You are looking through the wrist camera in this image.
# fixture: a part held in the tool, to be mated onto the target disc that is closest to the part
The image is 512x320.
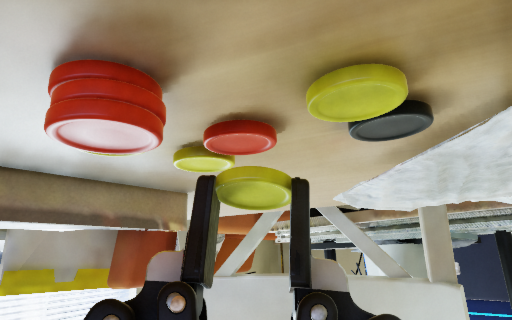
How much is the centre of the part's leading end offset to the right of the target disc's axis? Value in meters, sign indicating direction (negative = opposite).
0.0054
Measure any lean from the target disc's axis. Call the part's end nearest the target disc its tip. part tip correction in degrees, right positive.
-5
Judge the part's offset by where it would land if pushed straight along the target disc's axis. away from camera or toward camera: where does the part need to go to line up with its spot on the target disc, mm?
away from camera, 9.2 mm
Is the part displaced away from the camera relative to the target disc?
No
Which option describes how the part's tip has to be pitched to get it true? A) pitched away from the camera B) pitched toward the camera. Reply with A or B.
B
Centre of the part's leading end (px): (254, 183)
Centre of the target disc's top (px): (240, 145)
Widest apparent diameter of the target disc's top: 73 px
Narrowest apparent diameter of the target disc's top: 24 px
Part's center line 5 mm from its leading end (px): (254, 195)
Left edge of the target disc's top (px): (203, 146)
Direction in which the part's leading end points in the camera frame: [0.04, -0.88, 0.47]
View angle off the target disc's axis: 71 deg
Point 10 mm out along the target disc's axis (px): (241, 167)
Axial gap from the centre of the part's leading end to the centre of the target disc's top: 0.0190 m
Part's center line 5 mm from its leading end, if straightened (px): (255, 196)
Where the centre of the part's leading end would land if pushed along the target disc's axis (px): (253, 137)
